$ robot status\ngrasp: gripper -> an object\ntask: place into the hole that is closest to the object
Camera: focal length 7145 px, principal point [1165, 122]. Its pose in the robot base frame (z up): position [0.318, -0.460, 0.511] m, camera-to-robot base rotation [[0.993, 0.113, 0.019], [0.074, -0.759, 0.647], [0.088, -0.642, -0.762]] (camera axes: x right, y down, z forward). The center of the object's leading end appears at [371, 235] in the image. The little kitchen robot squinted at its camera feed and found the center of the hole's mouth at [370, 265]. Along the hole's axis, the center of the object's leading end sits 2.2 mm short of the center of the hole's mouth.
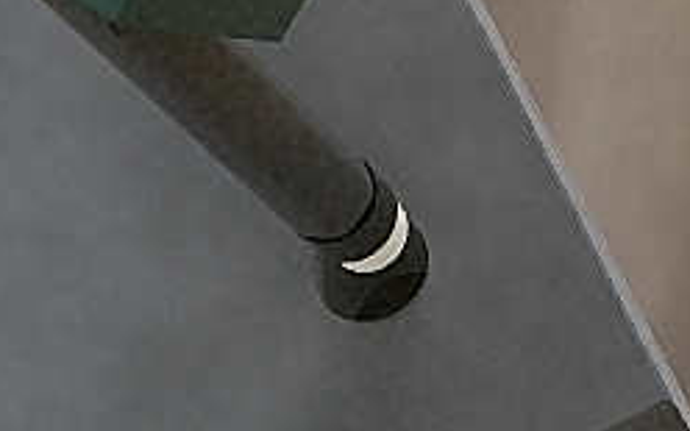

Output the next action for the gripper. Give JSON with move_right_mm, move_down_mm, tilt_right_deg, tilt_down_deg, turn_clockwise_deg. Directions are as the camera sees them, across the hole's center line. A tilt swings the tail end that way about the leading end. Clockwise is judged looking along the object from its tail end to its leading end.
{"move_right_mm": -0.6, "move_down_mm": 1.5, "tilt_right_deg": 4, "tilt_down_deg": -5, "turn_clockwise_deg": 0}

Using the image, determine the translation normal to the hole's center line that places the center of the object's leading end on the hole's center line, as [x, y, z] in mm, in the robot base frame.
[-0.4, -1.5, -0.6]

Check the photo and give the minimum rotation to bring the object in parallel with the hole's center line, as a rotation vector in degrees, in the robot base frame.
[-5, 3, 0]

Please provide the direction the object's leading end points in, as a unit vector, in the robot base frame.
[0.26, 0.39, -0.89]

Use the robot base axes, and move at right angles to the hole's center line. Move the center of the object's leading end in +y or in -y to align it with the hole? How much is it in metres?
-y, 0.001 m

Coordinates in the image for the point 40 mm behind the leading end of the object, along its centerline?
[193, 68]

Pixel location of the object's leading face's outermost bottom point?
[370, 274]

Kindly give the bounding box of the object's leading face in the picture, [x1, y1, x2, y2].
[331, 195, 410, 274]

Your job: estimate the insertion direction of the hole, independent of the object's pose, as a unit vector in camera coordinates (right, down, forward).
[0.15, 0.38, 0.91]

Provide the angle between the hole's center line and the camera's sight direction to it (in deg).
26.2°

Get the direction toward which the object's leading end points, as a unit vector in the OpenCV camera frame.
[0.21, 0.31, 0.93]

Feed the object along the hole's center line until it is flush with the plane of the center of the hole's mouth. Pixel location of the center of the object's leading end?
[378, 246]

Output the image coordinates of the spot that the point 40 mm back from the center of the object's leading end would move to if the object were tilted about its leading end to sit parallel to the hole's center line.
[229, 23]
